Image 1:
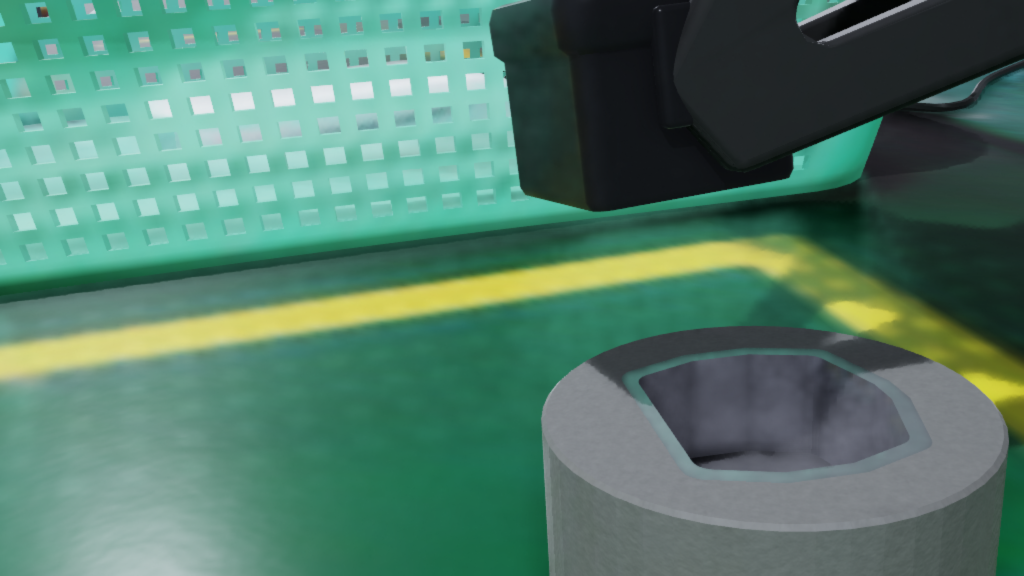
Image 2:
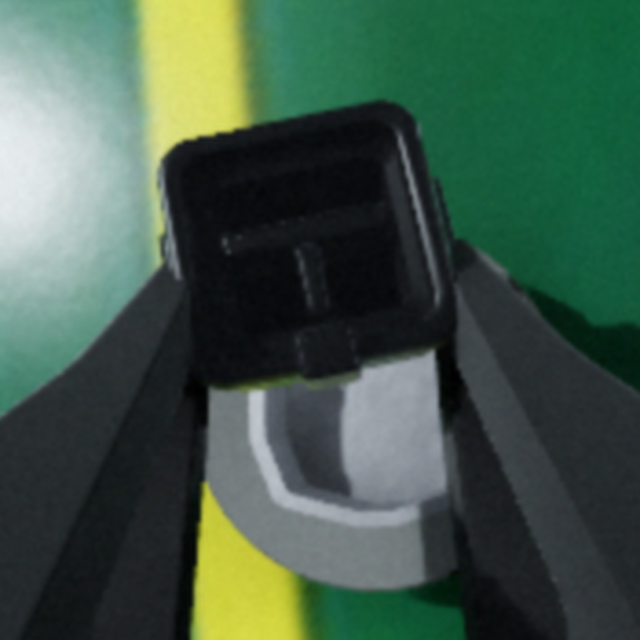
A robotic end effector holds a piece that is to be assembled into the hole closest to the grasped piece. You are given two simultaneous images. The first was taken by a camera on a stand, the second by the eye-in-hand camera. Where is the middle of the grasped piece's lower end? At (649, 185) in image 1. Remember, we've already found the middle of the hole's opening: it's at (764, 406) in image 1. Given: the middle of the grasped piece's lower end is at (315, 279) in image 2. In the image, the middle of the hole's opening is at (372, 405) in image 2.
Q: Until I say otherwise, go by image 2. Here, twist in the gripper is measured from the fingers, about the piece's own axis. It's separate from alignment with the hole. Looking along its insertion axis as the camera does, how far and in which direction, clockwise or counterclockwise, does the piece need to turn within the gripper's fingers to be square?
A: It needs to turn 10.2° clockwise in the fingers.

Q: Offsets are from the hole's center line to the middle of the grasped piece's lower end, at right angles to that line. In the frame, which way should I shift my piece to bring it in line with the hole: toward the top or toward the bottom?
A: bottom

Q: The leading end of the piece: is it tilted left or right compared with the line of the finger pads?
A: right

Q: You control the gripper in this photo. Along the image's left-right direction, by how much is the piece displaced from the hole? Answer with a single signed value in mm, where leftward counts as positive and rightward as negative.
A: +3 mm

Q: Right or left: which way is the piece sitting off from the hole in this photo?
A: left

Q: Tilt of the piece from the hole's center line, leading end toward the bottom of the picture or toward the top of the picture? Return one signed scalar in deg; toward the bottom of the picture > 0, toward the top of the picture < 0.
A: 3.1

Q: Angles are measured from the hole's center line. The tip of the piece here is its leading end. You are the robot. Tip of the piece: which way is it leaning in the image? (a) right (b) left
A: b

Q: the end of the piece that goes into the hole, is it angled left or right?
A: left
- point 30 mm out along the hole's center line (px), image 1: (769, 195)
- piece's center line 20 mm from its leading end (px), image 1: (632, 20)
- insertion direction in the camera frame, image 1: [0.06, 0.94, 0.33]
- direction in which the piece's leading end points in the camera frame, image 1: [0.13, 0.97, 0.21]
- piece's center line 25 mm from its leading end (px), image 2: (303, 235)
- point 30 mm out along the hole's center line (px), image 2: (343, 405)
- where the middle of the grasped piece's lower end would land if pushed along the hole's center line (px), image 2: (352, 306)
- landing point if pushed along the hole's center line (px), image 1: (653, 429)
